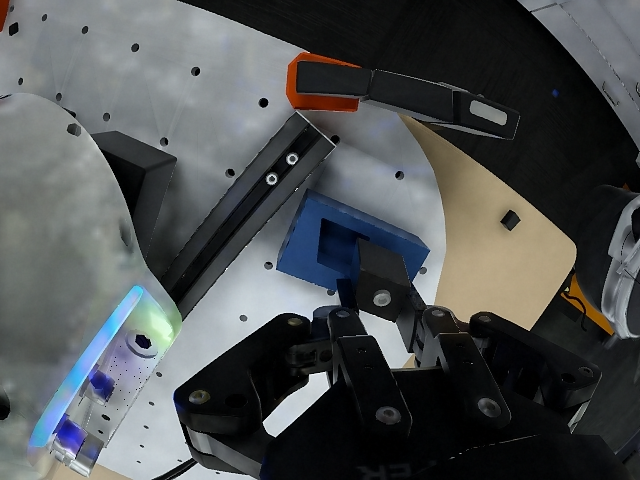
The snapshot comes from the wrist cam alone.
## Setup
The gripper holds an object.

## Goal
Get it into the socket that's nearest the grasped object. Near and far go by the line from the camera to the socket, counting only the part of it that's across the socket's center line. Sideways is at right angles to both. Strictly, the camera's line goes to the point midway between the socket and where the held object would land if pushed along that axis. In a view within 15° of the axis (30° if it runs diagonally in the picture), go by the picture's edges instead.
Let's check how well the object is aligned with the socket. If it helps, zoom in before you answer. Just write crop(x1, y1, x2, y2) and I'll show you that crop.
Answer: crop(290, 160, 470, 340)
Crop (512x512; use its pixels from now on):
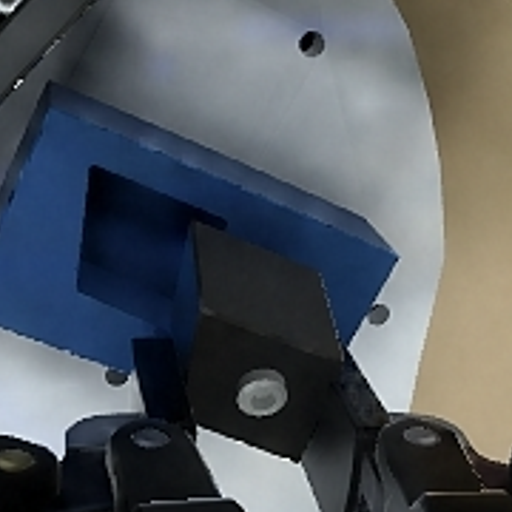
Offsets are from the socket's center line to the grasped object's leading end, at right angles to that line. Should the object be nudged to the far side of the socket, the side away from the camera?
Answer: No
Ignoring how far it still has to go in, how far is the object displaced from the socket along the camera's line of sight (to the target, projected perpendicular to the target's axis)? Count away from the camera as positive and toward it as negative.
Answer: +13 mm
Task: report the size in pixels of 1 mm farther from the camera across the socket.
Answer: 5.1
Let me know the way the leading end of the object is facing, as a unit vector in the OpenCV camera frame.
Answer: [0.03, -0.56, 0.83]
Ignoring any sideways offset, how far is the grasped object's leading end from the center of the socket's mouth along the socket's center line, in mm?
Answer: 4 mm
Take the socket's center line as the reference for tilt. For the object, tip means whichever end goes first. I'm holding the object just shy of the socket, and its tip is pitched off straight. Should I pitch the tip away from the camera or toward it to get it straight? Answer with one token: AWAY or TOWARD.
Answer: AWAY
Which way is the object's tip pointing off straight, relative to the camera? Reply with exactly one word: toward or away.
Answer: toward
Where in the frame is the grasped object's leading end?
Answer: (239, 299)
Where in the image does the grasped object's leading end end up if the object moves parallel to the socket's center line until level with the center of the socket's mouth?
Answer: (235, 289)
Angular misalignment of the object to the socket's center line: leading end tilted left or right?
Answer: Right
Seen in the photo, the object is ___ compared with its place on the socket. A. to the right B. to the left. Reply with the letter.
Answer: A
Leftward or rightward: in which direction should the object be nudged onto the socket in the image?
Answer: Leftward
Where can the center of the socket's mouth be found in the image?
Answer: (147, 258)
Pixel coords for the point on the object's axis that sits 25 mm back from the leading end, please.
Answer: (254, 395)
